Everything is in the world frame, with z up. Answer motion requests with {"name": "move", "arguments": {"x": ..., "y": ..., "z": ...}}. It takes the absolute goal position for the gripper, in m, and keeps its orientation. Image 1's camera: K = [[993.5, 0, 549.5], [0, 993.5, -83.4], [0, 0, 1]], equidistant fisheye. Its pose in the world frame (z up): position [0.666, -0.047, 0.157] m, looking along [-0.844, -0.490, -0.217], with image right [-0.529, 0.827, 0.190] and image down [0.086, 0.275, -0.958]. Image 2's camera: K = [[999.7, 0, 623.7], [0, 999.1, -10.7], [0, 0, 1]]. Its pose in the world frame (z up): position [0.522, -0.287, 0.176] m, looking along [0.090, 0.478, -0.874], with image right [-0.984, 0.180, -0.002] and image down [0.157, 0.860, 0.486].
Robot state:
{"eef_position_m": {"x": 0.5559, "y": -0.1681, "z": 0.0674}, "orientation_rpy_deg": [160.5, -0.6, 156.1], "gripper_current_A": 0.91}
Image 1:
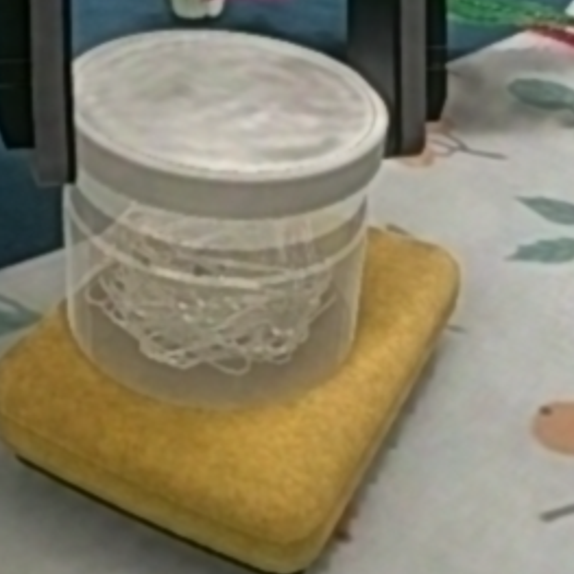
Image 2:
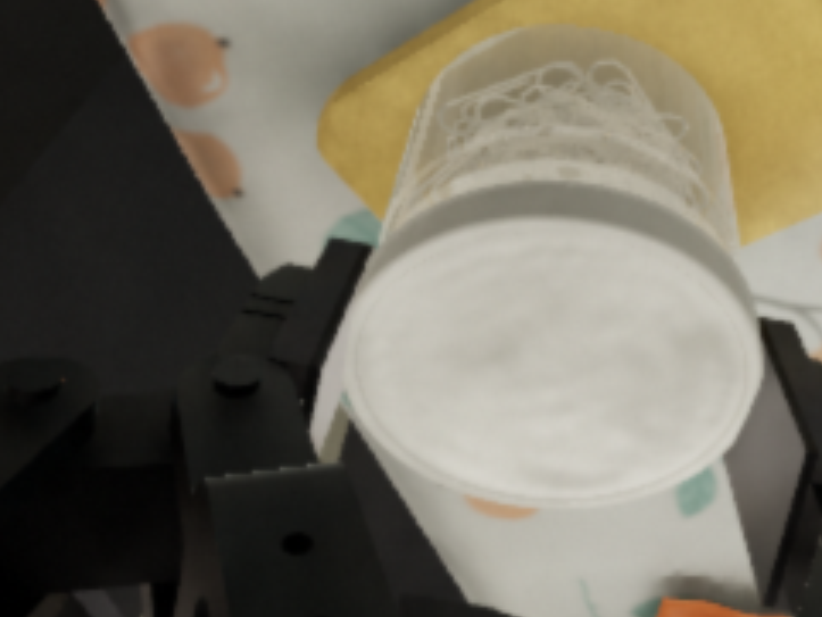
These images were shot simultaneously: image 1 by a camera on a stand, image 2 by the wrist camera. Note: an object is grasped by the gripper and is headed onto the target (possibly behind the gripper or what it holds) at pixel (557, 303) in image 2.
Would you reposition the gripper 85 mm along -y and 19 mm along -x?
{"name": "move", "arguments": {"x": 0.5369, "y": -0.2531, "z": 0.0674}}
